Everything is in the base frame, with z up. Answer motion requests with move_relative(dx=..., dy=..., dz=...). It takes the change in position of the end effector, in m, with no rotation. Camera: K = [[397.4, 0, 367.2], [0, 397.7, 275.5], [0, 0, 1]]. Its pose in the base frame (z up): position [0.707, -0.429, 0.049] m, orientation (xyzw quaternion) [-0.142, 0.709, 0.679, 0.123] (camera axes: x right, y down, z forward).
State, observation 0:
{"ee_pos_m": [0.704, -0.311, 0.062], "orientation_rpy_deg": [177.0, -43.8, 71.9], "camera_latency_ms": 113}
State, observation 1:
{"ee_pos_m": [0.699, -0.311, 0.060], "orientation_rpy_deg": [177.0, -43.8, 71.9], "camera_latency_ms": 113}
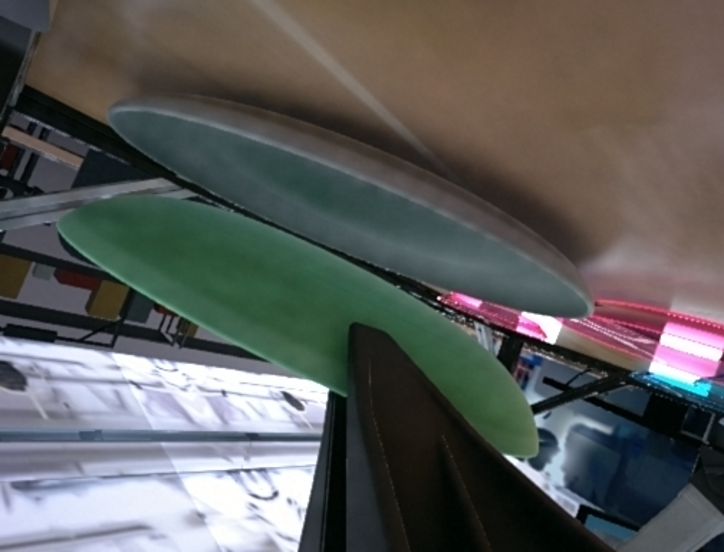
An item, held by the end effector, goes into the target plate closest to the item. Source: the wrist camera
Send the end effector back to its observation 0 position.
move_relative(dx=0.005, dy=0.000, dz=0.002)
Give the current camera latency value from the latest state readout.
113 ms
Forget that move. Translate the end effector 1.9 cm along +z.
move_relative(dx=0.000, dy=0.000, dz=0.019)
